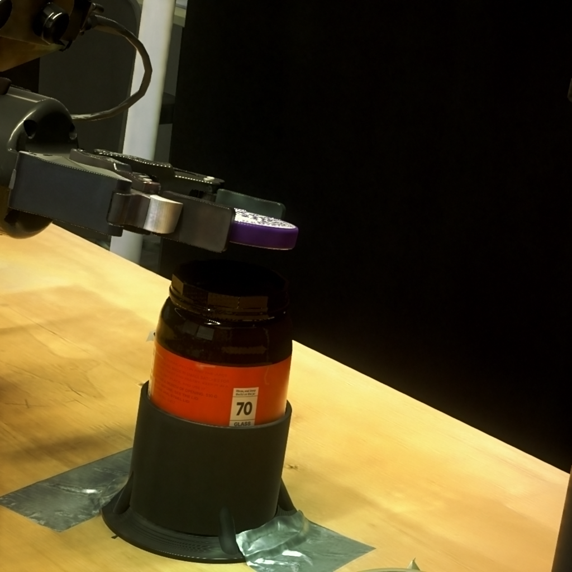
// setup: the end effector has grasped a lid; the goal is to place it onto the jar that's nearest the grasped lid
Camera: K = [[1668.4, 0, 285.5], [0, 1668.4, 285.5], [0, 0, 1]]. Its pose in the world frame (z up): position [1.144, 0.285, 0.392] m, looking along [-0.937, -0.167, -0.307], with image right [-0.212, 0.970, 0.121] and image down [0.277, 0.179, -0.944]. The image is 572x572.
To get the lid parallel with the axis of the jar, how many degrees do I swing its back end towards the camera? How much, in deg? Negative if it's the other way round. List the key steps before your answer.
If it were straight, the lid would be seen about 74° from end-on
It's seen about 83° from end-on
Its back end leans 83 - 74 = 9° further from the camera, so its leading end points nearer to the camera
Answer: +9
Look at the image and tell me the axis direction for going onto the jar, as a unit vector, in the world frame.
[0.00, 0.00, -1.00]
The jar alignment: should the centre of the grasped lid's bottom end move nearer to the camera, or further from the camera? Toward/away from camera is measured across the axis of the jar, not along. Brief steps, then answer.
Leading end at (229, 233), jar at (231, 277)
Gap along the axis ≈ 24.0 mm
Pushed straight on, it lands at (224, 279)
Its miss has a component of 3.0 px nearer to the camera
Scale that way ≈ 0.61 px/mm
Offset = 3.0 / 0.61 = 4.9 mm
Answer: Further
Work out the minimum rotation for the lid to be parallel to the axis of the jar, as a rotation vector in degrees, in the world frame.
[3, 11, 0]
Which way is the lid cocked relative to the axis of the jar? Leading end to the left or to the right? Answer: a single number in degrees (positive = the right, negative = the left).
-5
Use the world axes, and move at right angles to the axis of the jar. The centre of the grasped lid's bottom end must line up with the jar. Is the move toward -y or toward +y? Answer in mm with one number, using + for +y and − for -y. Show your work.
Move to the right ≈ 3.3 mm, along [-0.21, 0.98, 0.00]
Move further from the camera ≈ 4.9 mm, along [-0.98, -0.21, 0.00]
y: 3.3 × 0.98 + 4.9 × -0.21 = 2.2 mm
Answer: +2.2
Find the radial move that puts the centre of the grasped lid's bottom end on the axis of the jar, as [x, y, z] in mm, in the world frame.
[-5.5, 2.2, 0.0]
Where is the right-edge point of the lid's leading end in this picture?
(294, 247)
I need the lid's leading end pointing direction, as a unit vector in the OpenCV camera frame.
[-0.21, 0.97, 0.14]
